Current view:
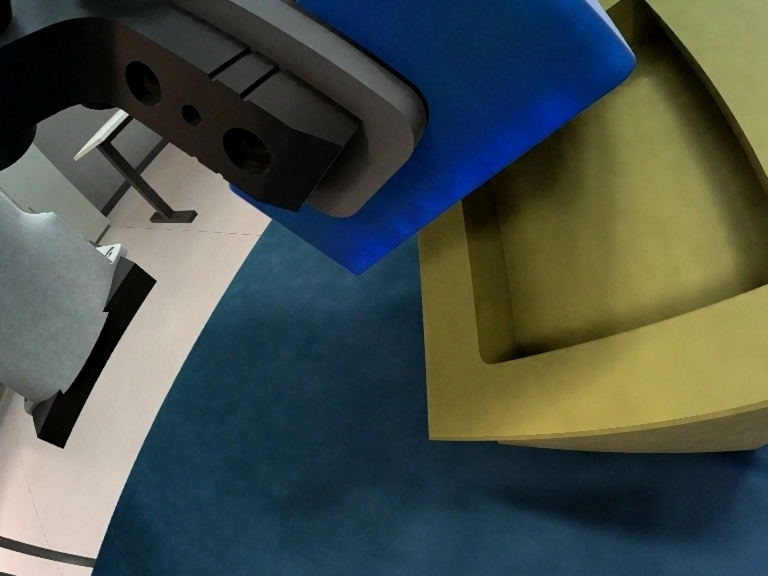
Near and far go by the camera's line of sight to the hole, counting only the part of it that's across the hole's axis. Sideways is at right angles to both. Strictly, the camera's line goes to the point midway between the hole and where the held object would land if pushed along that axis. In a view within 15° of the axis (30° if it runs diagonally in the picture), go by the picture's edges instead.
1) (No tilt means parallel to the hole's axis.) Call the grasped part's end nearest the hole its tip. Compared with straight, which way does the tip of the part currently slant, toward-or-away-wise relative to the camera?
Toward the camera
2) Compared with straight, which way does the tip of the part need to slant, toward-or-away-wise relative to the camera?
Away from the camera
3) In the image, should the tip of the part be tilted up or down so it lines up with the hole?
up
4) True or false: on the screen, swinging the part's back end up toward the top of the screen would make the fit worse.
True
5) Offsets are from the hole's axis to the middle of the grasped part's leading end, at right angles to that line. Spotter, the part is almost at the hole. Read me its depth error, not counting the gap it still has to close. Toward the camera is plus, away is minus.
-15.5 mm
